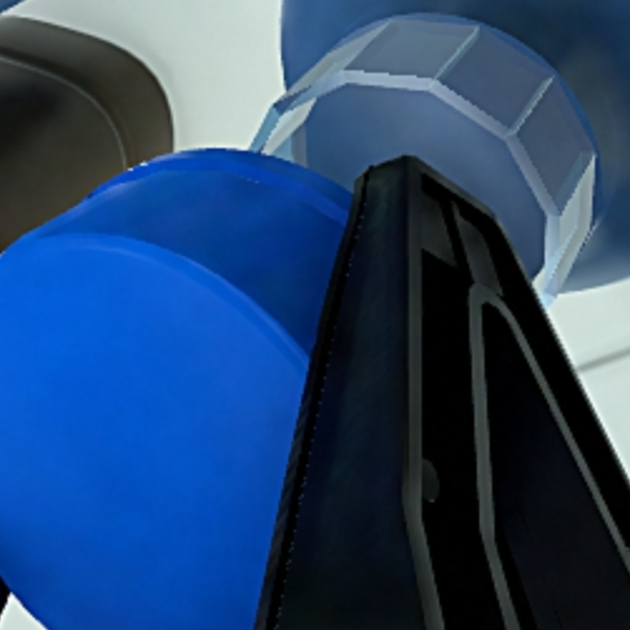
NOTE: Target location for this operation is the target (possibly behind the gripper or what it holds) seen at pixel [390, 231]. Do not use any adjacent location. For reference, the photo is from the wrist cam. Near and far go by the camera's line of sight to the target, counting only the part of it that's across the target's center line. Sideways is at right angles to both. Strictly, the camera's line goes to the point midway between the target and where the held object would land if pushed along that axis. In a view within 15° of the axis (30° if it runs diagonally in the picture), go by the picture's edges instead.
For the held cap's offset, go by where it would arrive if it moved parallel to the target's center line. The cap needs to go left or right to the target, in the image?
Right
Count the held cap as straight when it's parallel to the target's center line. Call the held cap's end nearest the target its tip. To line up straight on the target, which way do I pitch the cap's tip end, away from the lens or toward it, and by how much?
Toward the lens, 6.0°
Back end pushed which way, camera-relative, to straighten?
Away from the camera.
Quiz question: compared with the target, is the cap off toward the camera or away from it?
Away from it
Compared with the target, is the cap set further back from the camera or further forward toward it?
Further back
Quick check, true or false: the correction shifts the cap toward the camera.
True
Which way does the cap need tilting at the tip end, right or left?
Left
